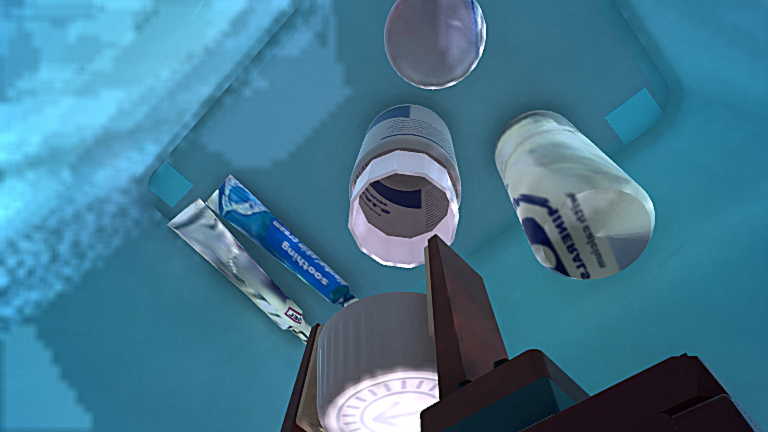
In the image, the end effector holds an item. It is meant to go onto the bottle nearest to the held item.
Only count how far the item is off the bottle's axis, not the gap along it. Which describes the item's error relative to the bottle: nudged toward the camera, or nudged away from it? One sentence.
It's nudged away from the camera.

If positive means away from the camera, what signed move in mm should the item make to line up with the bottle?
-22 mm

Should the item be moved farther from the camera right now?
No

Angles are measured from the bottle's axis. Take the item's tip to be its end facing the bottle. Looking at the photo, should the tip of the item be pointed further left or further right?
It should be pointed further right.

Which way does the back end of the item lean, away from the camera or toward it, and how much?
Away from the camera, 11 degrees.
